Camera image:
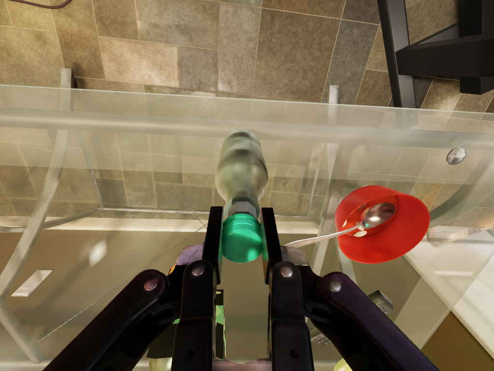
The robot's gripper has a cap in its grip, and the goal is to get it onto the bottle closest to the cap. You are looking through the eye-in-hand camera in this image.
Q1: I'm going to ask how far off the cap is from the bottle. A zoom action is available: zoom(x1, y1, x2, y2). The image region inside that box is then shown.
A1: zoom(200, 190, 300, 290)
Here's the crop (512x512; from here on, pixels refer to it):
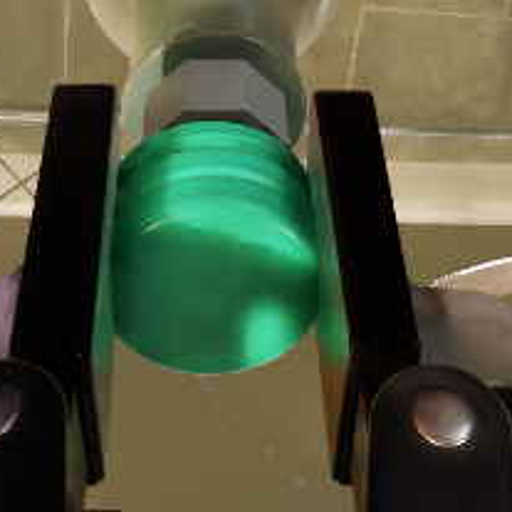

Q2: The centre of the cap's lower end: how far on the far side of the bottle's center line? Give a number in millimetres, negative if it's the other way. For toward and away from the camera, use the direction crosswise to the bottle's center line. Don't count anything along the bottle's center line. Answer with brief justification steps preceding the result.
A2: Leading end at (209, 205), bottle at (215, 172)
Gap along the axis ≈ 8.8 mm
Pushed straight on, it lands at (209, 161)
Its miss has a component of 10.3 px nearer to the camera
Scale that way ≈ 6.34 px/mm
Offset = 10.3 / 6.34 = 1.6 mm
=> -1.6

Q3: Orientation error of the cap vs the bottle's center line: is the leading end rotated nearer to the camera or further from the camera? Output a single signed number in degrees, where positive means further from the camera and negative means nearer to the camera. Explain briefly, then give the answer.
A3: If it were straight, the cap would be seen about 39° from end-on
It's seen about 39° from end-on
Its back end leans 39 - 39 = 0°
=> 0

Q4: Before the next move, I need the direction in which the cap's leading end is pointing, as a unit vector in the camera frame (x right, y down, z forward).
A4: [-0.05, -0.47, 0.88]

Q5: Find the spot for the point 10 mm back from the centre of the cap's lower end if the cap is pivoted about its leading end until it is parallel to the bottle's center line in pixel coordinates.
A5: (209, 262)

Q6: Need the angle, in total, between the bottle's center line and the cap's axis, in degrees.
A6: 1
